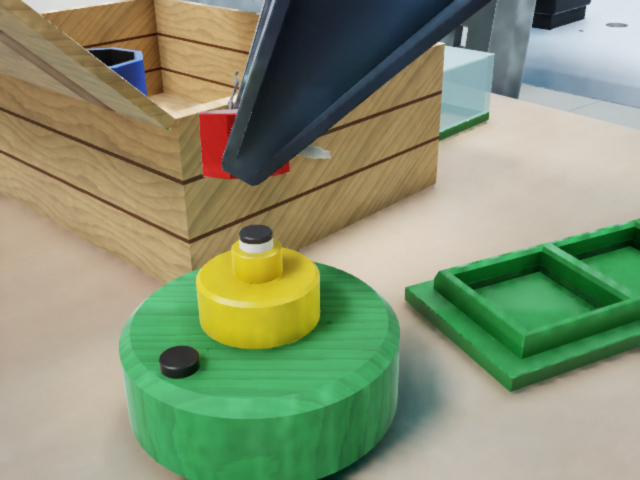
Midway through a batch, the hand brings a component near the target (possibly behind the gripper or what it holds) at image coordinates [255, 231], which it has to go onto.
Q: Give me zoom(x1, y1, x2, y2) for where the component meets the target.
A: zoom(180, 150, 320, 290)
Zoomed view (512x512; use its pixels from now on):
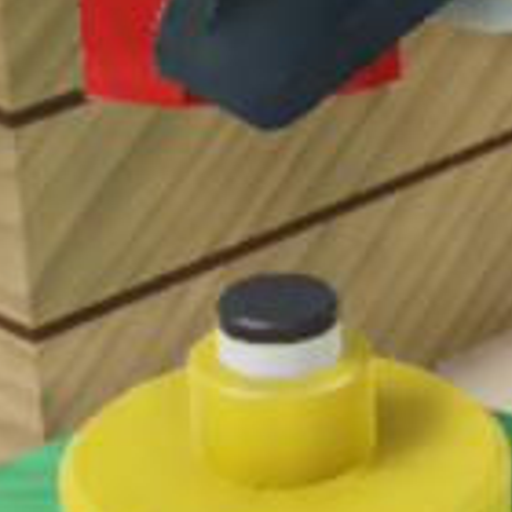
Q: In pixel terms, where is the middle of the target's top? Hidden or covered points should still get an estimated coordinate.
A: [276, 297]
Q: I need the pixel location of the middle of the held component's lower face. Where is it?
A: [239, 87]
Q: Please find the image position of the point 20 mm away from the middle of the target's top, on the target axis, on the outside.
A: [260, 3]
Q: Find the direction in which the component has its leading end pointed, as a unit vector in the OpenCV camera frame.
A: [0.03, 0.97, 0.22]
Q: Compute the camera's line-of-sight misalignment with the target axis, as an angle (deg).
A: 64
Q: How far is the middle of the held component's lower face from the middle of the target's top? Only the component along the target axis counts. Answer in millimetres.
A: 12.1 mm
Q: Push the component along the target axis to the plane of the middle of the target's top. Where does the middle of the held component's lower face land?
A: [250, 257]
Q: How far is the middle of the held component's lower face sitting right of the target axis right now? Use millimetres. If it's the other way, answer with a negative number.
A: -1.6
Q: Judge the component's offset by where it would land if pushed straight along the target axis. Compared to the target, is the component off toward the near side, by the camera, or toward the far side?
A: Toward the far side, 6.4 mm.
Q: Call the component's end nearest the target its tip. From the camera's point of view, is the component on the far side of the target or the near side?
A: The far side
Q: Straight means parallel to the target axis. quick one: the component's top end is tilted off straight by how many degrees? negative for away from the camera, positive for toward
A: -14°
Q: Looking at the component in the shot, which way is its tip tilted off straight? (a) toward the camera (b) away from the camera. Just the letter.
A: a
